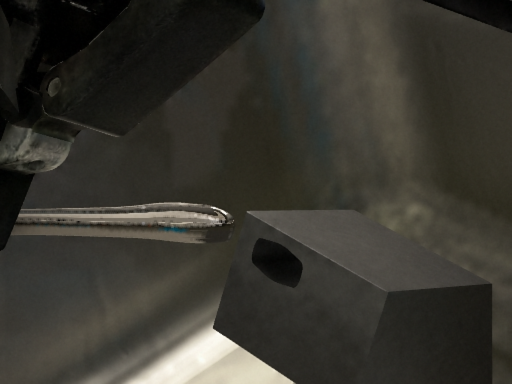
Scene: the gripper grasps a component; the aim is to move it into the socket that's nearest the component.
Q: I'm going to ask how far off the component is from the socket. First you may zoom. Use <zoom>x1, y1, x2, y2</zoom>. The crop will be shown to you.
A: <zoom>10, 10, 310, 310</zoom>
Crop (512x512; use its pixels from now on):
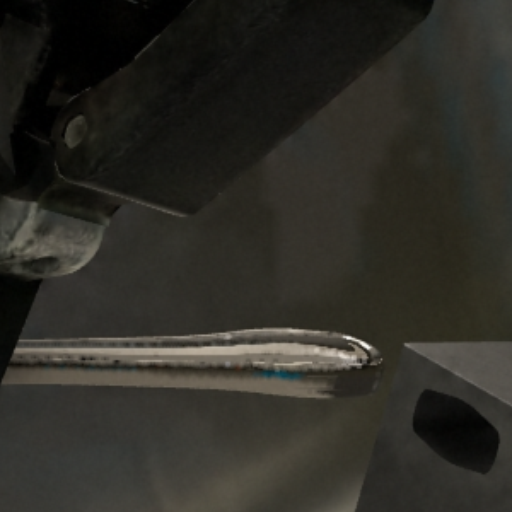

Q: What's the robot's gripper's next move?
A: Move the component 14.3 mm down in the image and 4.1 mm closer to the camera. Then slide it straight in.

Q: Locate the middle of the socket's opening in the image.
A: (455, 431)

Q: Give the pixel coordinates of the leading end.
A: (368, 363)

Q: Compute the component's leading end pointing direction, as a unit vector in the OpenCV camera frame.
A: [0.68, 0.02, 0.73]

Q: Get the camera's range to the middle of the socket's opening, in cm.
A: 50.1 cm

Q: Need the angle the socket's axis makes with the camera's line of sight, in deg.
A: 42.7°

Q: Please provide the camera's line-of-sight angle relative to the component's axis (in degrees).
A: 43.9°

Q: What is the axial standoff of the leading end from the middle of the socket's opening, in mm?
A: 20.3 mm

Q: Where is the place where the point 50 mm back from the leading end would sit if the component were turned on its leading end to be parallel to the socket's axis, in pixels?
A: (178, 367)

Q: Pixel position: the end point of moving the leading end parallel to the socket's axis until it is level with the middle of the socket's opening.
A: (438, 361)

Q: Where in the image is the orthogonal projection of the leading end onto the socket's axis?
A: (385, 434)
